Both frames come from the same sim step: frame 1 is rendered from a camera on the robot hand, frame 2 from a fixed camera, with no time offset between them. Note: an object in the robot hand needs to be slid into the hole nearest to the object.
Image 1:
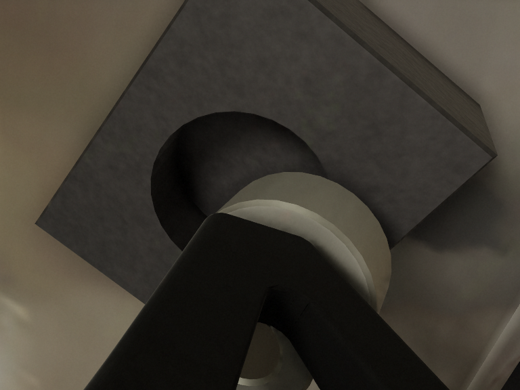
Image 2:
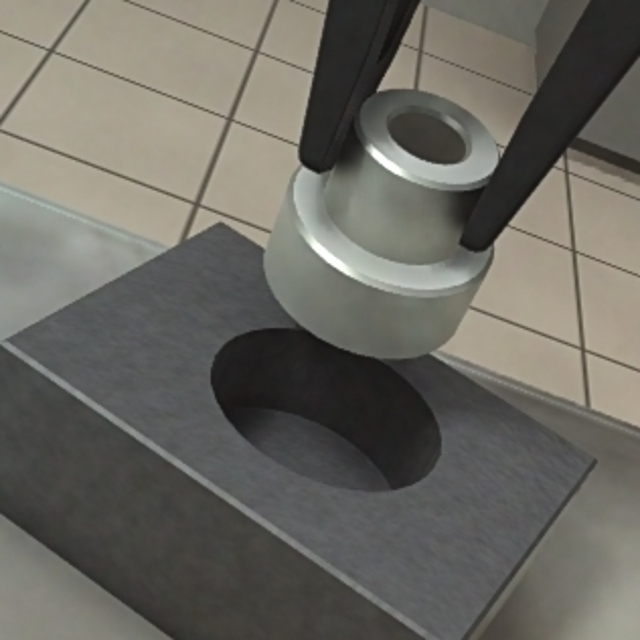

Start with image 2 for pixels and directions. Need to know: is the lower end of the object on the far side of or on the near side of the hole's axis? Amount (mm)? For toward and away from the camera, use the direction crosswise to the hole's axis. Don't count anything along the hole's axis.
13.2 mm to the far side

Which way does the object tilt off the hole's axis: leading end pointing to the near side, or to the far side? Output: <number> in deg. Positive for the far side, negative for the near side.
10

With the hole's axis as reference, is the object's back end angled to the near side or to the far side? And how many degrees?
10 degrees to the near side
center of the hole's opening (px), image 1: (239, 200)
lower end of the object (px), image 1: (301, 256)
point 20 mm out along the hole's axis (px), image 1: (209, 258)
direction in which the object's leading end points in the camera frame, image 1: [0.36, -0.36, 0.86]
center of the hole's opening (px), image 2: (327, 405)
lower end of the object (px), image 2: (364, 281)
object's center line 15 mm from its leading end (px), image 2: (400, 200)
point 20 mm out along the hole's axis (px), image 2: (382, 289)
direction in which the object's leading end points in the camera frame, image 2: [-0.26, 0.62, 0.74]
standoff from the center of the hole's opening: 12.6 mm
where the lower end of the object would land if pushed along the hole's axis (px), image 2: (332, 350)
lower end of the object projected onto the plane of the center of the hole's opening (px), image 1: (310, 219)

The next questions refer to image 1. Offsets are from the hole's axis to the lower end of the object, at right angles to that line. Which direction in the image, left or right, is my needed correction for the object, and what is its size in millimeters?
Left, 13.4 mm

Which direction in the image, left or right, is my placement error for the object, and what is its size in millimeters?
Right, 13.4 mm
